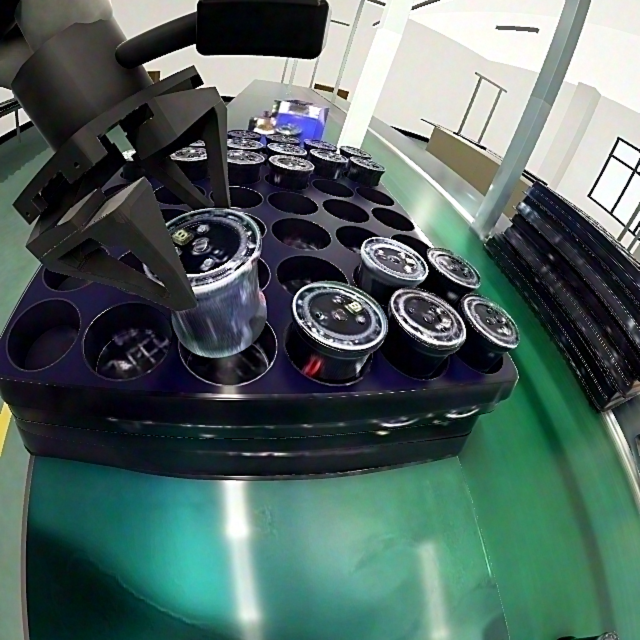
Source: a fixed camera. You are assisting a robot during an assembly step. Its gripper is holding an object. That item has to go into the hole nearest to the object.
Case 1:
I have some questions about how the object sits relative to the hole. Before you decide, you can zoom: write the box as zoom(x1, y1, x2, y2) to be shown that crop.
zoom(70, 170, 350, 450)
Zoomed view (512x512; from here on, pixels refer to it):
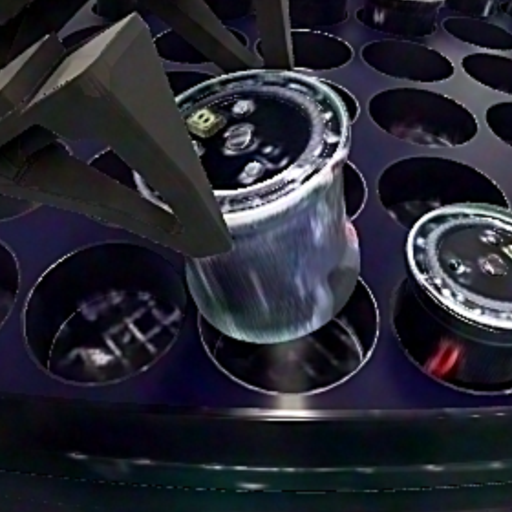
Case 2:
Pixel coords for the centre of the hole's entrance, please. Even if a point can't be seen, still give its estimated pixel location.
(288, 314)
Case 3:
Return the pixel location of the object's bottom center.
(274, 269)
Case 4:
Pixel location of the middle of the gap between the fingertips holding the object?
(251, 164)
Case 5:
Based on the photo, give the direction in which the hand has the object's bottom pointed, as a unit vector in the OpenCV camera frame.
[-0.08, 0.59, 0.81]
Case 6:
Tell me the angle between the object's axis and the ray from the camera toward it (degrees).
38
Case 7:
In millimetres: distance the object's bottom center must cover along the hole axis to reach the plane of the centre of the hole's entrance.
10.2 mm
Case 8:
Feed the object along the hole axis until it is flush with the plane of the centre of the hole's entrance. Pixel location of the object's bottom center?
(274, 285)
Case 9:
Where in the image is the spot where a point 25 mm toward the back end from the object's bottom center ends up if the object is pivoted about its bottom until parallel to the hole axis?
(275, 223)
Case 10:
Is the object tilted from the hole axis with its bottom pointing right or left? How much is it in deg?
11° right
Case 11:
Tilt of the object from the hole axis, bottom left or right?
Right
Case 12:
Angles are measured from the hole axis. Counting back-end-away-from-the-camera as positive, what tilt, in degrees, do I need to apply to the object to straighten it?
7 degrees
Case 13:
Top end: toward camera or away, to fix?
away
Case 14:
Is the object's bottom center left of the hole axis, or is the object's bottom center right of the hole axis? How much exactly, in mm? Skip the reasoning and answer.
5.7 mm left
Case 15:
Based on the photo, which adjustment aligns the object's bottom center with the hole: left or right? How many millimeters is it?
5.7 mm right
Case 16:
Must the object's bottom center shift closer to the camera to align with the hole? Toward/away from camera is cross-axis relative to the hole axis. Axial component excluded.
Yes
